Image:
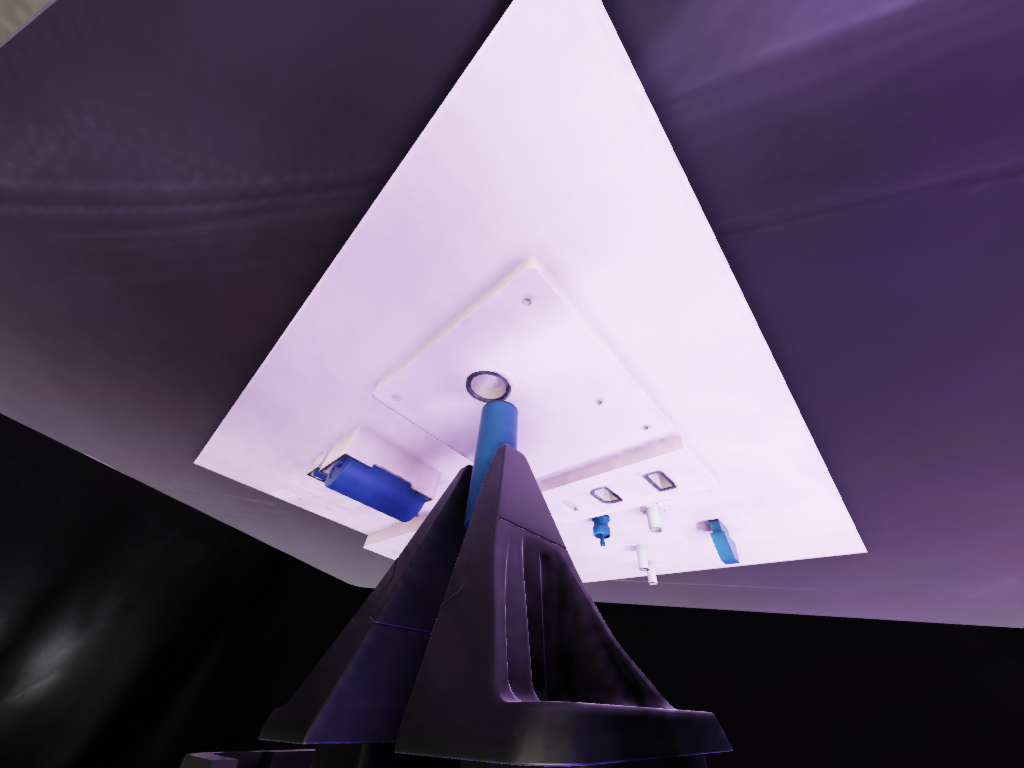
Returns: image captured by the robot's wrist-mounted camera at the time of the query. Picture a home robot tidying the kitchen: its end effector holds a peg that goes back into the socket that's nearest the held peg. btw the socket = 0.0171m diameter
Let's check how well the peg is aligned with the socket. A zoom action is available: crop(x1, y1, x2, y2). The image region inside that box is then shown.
crop(450, 330, 570, 450)
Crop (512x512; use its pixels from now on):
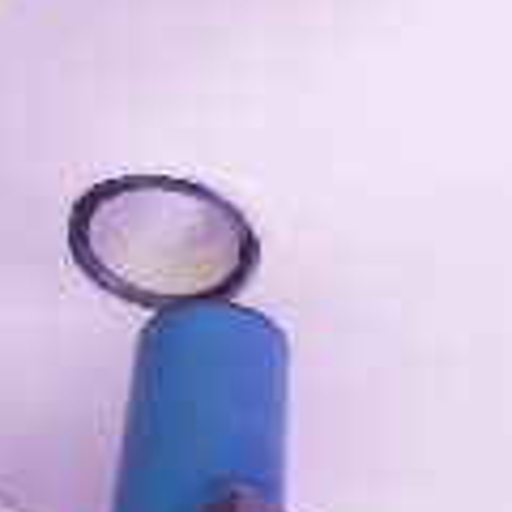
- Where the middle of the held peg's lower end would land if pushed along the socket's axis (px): (235, 233)
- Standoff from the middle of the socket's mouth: 17.0 mm
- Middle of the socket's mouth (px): (163, 246)
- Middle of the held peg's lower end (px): (213, 351)
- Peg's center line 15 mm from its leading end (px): (202, 470)
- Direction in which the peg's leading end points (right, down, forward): [0.04, -0.66, 0.75]

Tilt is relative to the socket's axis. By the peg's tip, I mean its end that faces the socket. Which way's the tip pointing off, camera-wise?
Away from the camera.

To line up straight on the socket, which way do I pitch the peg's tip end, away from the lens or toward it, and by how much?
Toward the lens, 4°
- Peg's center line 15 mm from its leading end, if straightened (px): (190, 474)

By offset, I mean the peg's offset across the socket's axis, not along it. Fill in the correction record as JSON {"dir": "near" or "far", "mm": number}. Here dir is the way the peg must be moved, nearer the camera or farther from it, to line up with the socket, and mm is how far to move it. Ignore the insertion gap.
{"dir": "far", "mm": 4.4}

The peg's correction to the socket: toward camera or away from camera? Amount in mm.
Away from camera, 4.4 mm.

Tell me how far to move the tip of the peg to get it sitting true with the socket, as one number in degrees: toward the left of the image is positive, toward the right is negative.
-4°

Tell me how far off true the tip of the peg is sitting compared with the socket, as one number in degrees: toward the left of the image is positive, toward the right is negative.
4°

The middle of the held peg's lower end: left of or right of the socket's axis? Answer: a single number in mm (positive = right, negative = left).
7.5

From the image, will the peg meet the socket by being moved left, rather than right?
Yes
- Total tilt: 5°
